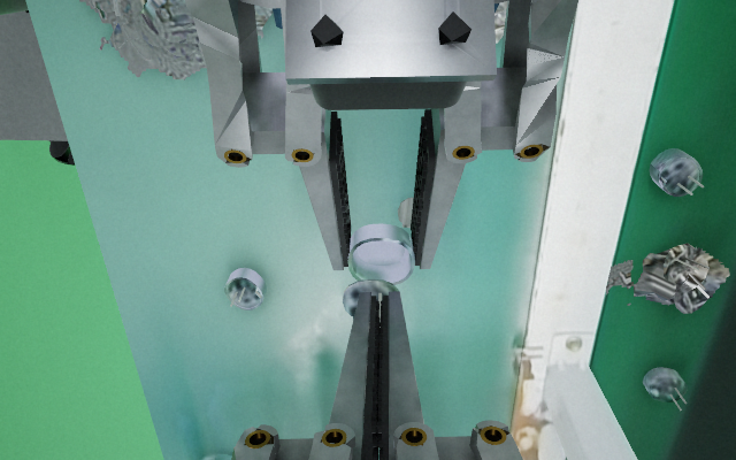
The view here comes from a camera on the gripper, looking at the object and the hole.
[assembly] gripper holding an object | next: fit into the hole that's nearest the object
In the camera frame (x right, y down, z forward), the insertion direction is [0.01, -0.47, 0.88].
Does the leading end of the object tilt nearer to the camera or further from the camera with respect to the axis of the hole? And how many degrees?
Nearer, 0.2°
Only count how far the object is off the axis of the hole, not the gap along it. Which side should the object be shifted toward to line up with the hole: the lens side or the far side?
the lens side
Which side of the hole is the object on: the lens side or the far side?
the far side
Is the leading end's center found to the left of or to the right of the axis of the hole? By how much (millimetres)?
Left, 4.1 mm
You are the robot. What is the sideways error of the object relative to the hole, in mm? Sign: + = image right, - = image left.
-4.1 mm
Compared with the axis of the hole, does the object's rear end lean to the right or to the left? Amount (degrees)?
Left, 0.9°
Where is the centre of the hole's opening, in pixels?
(381, 262)
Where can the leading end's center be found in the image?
(371, 299)
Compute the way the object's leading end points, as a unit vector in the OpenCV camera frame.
[0.03, -0.47, 0.88]
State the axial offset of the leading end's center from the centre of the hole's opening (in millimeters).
3.2 mm
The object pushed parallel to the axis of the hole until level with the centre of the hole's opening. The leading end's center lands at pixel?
(371, 294)
